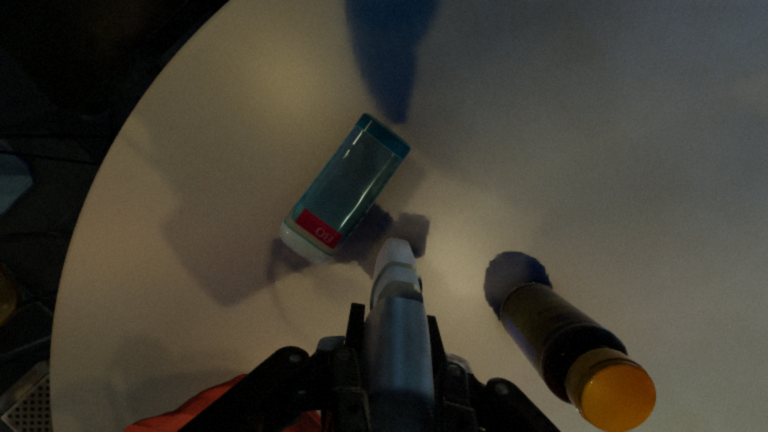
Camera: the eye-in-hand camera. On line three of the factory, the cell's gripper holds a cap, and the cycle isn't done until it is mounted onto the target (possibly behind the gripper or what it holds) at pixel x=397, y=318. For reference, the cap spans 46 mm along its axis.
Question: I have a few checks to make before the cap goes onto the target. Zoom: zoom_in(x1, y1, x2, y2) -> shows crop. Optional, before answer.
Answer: zoom_in(280, 202, 510, 432)
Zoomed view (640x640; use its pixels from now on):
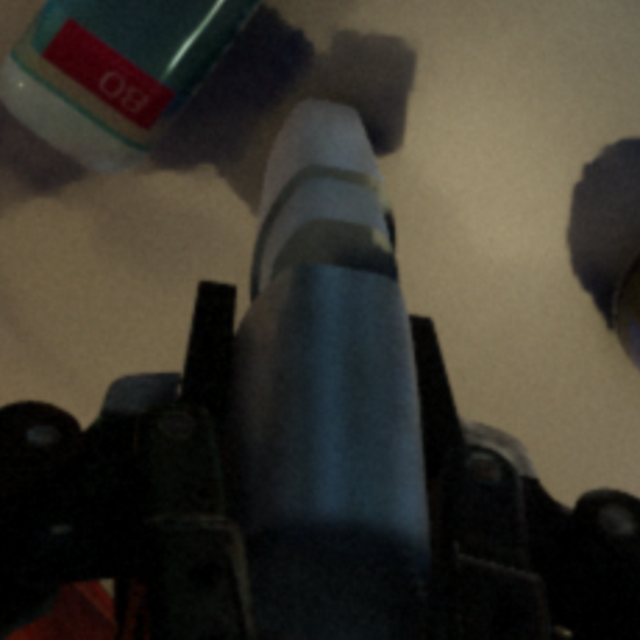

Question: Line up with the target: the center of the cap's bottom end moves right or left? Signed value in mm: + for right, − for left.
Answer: 2.1

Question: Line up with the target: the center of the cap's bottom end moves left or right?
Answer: right

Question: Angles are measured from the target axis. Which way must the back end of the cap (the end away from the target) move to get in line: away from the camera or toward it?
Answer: Toward it

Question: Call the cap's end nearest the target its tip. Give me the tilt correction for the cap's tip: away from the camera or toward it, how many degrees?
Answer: Away from the camera, 22°

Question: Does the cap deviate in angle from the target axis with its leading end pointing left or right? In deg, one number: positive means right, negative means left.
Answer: 3

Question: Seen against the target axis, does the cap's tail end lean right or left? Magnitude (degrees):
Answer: left, 3°

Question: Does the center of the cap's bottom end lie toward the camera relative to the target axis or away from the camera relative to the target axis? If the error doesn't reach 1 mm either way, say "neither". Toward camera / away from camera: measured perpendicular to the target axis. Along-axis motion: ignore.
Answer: away

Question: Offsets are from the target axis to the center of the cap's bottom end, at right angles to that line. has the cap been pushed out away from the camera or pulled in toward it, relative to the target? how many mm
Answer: pushed out away from the camera, 1.5 mm

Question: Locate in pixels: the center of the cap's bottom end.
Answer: (316, 360)

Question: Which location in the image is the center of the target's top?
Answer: (326, 323)

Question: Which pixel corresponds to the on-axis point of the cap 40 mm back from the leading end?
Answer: (313, 593)

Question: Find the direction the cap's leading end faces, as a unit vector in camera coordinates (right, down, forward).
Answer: [0.04, -0.50, 0.86]

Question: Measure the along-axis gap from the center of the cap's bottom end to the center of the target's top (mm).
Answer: 11.5 mm

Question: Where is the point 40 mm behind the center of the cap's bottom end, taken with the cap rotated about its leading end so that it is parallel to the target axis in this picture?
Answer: (323, 503)

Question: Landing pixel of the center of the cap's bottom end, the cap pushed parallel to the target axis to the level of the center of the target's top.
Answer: (315, 331)
